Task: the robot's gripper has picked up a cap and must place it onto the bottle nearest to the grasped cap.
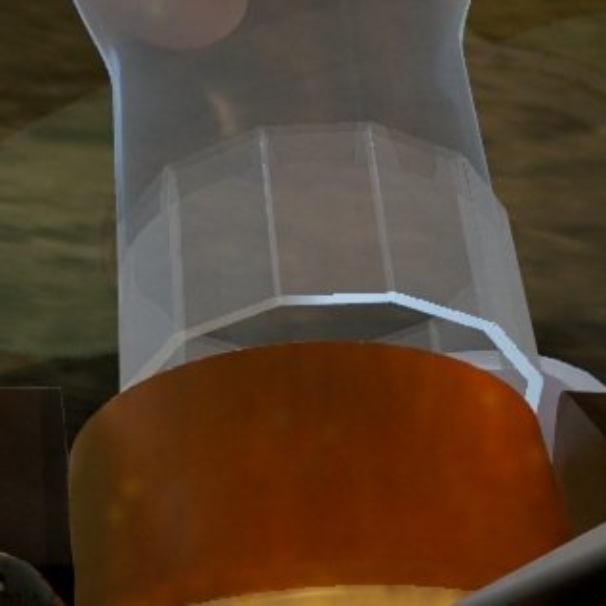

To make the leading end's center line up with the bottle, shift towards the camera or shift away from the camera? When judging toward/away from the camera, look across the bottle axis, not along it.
Towards
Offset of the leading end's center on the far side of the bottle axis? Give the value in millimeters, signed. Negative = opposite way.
+1.8
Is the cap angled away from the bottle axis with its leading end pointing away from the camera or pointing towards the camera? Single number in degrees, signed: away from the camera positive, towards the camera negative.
-4
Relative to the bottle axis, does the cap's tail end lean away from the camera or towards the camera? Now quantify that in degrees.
Away, 4°
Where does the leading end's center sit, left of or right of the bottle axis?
Left
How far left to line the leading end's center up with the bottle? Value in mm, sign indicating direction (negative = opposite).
-3.0
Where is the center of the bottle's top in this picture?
(329, 414)
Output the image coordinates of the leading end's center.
(302, 458)
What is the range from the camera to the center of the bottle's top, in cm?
17.2 cm
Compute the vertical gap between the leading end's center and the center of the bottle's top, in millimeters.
3.5 mm
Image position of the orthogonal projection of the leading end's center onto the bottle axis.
(333, 446)
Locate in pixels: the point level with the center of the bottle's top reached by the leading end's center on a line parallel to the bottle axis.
(299, 427)
